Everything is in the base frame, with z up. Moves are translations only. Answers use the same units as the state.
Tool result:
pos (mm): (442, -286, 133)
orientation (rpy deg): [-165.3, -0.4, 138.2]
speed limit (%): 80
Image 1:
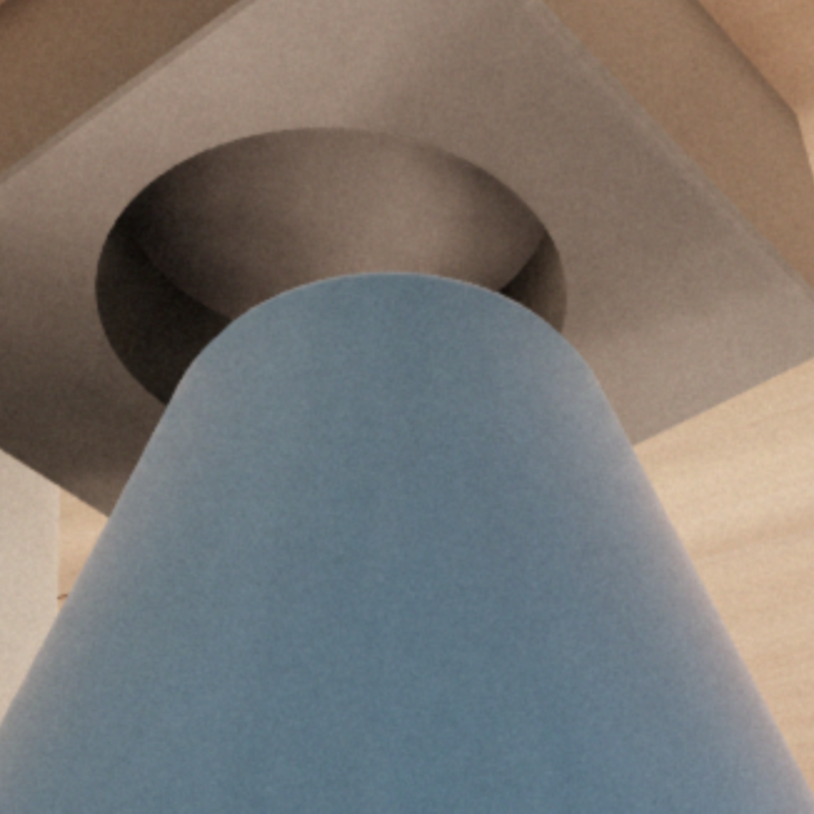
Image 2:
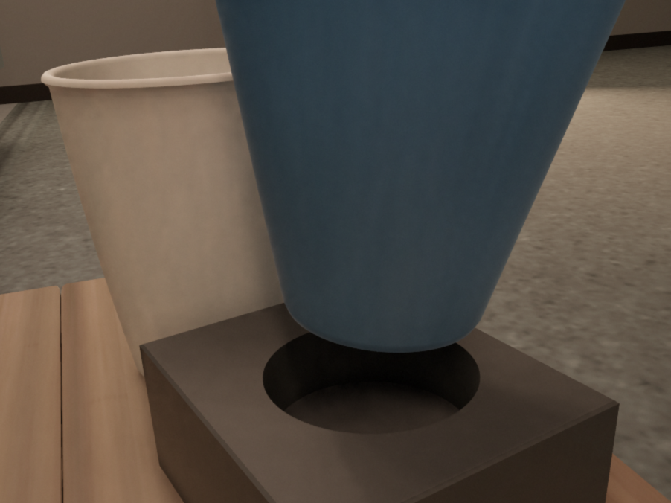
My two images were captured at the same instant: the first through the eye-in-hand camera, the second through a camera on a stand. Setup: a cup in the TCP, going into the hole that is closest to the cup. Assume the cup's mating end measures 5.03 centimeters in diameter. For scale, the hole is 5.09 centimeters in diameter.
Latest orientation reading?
[-165.3, -0.4, 138.2]
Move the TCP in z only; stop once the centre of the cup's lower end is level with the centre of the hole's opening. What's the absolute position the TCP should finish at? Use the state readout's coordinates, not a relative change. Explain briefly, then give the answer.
Now at (442, -286, 133)
Move by (0, 0, -19)
x: 442 + 0 = 442
y: -286 + 0 = -286
z: 133 - 19 = 114
Final answer: (442, -286, 114)
